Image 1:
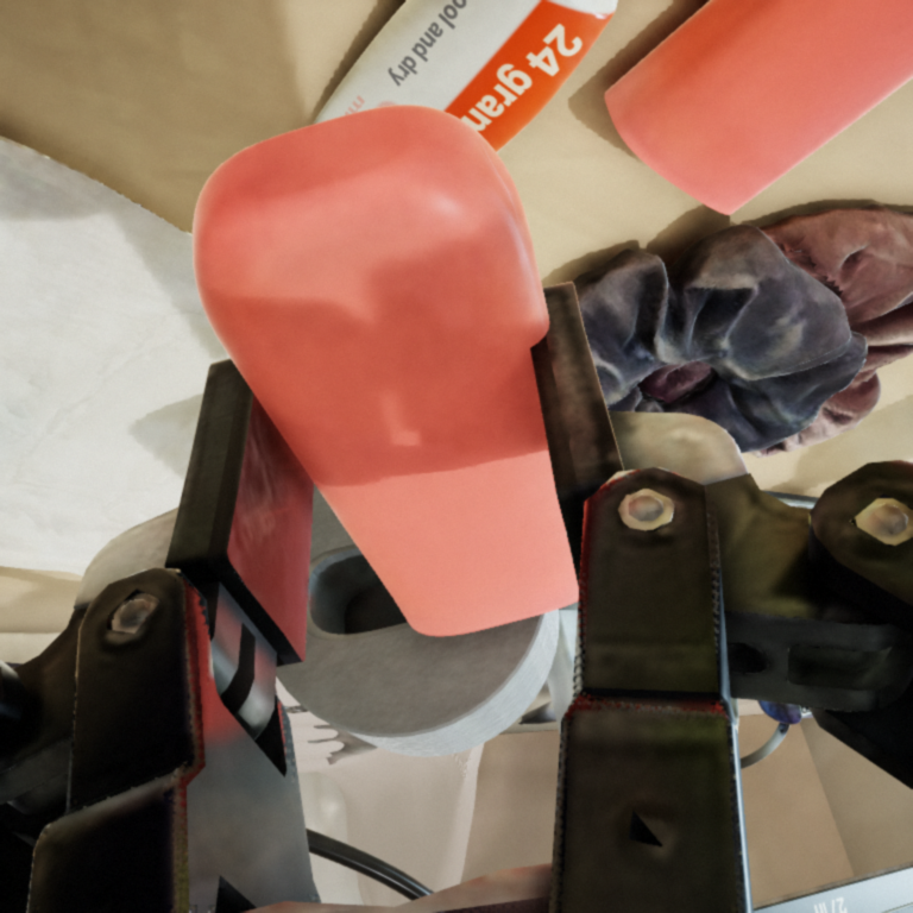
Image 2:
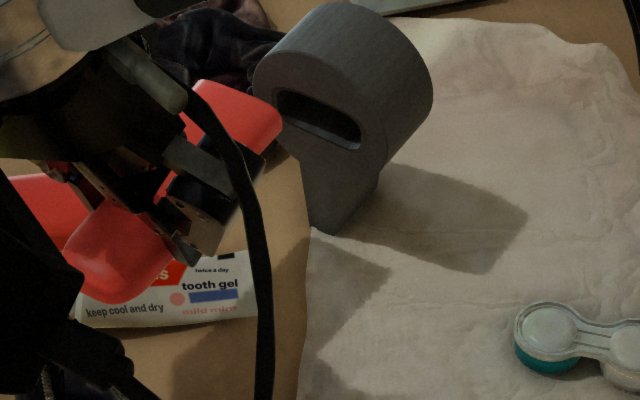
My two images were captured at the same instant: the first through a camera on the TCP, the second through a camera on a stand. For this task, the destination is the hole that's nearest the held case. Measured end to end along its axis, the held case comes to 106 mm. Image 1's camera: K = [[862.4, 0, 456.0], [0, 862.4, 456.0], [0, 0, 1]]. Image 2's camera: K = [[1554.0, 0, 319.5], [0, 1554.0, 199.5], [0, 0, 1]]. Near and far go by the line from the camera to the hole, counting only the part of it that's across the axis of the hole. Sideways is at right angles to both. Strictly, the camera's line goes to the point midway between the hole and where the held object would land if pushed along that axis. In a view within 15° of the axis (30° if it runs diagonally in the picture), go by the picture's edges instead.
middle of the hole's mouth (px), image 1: (397, 580)
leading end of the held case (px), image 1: (504, 578)
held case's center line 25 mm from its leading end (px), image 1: (479, 524)
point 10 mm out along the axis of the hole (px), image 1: (387, 567)
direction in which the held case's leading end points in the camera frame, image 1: [0.22, 0.49, 0.84]
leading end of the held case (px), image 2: (239, 104)
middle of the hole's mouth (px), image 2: (318, 118)
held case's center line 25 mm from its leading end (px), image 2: (205, 144)
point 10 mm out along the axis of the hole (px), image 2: (304, 132)
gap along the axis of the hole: 20.4 mm
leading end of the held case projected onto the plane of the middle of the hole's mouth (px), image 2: (267, 76)
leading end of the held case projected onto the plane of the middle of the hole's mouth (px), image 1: (515, 605)

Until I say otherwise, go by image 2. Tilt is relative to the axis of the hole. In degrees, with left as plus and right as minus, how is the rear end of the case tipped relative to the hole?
-4°

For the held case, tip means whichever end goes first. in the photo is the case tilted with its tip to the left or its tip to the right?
left

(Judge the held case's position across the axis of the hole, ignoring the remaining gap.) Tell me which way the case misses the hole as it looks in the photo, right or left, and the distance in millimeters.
Left, 27.6 millimeters

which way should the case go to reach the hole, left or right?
right

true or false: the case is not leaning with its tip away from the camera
true
